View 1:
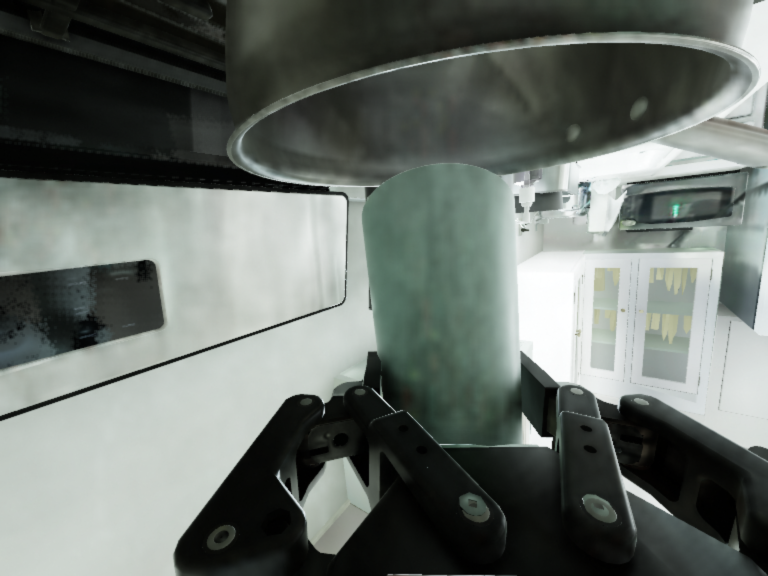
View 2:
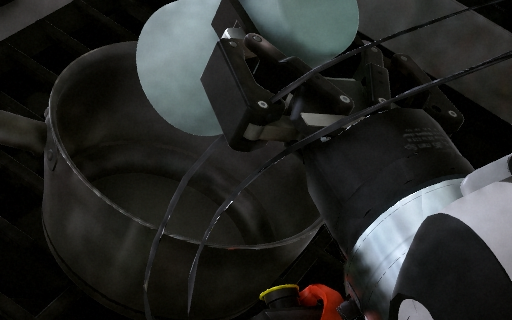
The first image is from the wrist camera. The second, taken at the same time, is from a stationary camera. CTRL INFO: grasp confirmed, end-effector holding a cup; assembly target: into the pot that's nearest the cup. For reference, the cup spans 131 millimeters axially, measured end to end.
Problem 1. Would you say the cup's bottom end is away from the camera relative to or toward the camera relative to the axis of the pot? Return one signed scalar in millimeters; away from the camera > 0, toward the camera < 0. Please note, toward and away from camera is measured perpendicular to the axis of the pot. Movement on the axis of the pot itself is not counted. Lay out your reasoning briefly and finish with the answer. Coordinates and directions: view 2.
View 2: leading end at [198, 68], pot at [200, 135]
View 1: leading end at [435, 219], pot at [447, 156]
Let g be the gap along the axis, d the offset away from view 2's camera, and s the offset to the right in view 2
s ≈ -16.7 mm
In view 2 it looks 39.3 mm out along the axis: 0.79 g + 0.61 d + 0.01 s = 39.3
In view 1 it looks -8.5 mm across the axis (right is positive): -0.73 d - 0.68 s = -8.5
Solving: g = 29.0 mm, d = 27.2 mm
Answer: 27.2

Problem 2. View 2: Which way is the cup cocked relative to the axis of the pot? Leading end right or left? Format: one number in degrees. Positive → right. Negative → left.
-23

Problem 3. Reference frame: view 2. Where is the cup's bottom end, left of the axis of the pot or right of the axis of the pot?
Left

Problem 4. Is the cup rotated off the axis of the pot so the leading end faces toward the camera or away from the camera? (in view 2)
Away
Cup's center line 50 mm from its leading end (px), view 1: [441, 295]
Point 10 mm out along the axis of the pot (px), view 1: [448, 178]
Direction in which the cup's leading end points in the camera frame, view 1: [0.00, -0.91, 0.41]
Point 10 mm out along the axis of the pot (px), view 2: [204, 123]
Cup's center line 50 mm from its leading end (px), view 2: [240, 46]
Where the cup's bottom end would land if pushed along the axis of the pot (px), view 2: [185, 102]
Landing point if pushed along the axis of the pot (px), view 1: [432, 169]

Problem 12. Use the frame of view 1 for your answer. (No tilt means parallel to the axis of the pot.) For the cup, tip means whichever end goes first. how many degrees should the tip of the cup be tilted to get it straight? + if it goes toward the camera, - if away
+35°

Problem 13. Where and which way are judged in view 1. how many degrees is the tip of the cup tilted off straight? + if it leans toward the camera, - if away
-35°
